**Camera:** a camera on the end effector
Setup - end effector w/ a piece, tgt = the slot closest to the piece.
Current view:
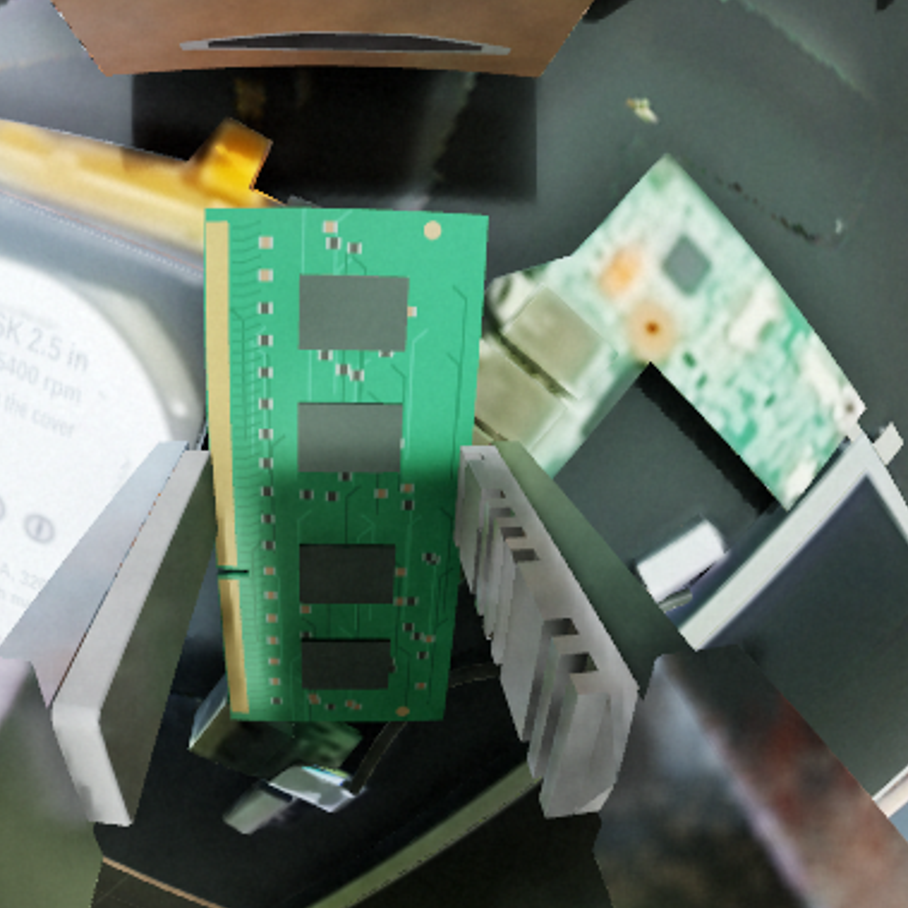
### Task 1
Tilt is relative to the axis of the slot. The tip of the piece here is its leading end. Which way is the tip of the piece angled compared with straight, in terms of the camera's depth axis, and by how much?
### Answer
Toward the camera, 15.0°
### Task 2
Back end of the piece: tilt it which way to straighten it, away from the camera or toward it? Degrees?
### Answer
Toward the camera, 15.0°
